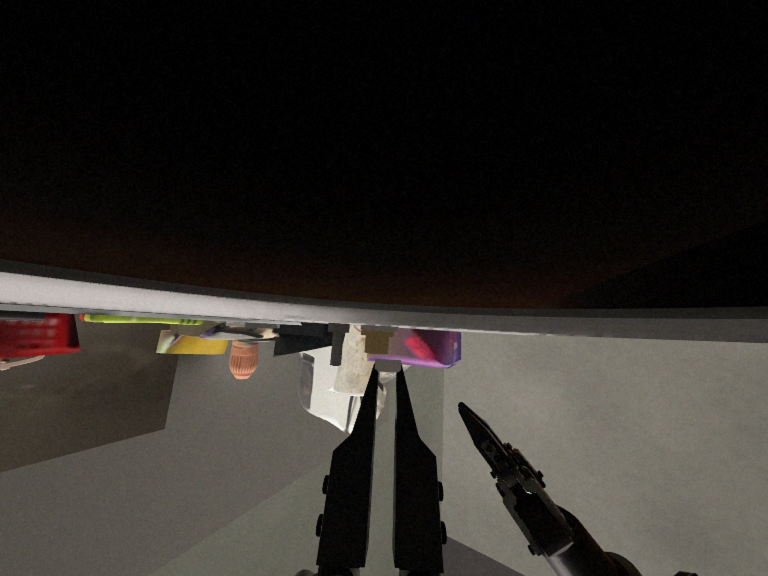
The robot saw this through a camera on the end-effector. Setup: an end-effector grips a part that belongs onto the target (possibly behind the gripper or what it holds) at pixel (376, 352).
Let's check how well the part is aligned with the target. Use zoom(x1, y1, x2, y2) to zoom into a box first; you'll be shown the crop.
zoom(340, 300, 440, 400)
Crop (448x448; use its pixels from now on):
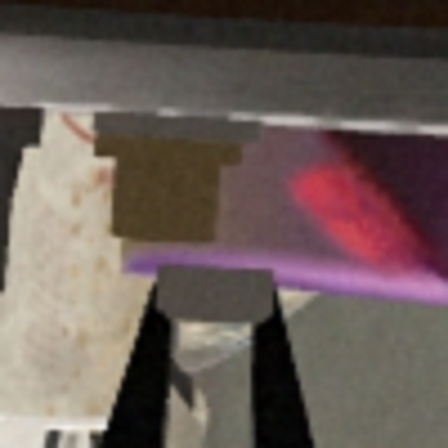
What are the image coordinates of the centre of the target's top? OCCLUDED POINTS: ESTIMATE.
(163, 236)
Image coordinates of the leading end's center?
(215, 267)
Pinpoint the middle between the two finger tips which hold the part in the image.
(215, 263)
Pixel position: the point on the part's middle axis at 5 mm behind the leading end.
(213, 320)
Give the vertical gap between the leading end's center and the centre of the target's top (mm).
3.5
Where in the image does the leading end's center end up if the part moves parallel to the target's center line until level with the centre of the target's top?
(217, 231)
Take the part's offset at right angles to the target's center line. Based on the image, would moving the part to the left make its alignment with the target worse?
No
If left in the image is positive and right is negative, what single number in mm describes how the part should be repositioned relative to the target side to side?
+5.2 mm
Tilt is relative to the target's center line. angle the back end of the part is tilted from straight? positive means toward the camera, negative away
+8°
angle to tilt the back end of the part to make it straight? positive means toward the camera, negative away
-8°
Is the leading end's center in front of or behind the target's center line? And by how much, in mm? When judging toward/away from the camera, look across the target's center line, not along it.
Can't tell exactly from this view: probably between 1.0 mm behind and 17.0 mm behind. I'd look again from closer, or from another side.
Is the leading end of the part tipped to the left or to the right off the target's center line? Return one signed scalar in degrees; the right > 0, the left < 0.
-1
